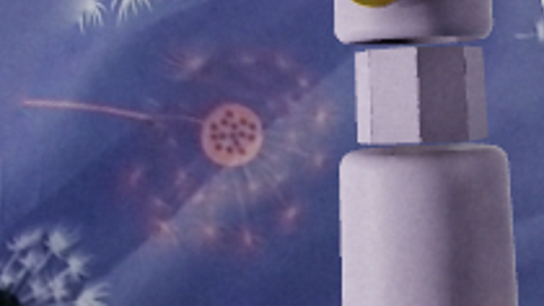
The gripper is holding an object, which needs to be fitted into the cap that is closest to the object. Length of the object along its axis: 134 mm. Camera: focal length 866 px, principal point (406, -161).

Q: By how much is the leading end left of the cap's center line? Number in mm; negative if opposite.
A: -1
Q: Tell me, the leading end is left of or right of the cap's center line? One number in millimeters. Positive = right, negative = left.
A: 1
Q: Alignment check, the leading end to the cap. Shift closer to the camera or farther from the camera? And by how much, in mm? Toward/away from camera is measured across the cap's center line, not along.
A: Unclear from this view: probably between 5 mm closer and 24 mm farther. A closer look or another angle would help.
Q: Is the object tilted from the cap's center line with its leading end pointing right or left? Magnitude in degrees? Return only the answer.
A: 0 deg
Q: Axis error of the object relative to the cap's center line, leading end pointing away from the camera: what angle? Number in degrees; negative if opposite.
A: 1
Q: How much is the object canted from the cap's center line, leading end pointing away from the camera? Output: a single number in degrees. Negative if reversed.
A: 1
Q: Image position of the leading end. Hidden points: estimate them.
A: (418, 50)
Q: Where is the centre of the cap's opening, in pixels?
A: (414, 40)
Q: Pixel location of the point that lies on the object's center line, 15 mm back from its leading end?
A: (423, 170)
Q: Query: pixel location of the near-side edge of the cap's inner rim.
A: (414, 36)
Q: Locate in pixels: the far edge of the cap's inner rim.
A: (414, 43)
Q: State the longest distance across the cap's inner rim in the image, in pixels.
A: 135
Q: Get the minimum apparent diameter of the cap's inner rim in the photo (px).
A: 7
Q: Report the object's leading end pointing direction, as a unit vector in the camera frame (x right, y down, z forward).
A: [-0.04, -0.96, 0.29]
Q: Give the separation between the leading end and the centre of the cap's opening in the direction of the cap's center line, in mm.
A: 1
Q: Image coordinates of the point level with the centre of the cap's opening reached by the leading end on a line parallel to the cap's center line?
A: (418, 39)
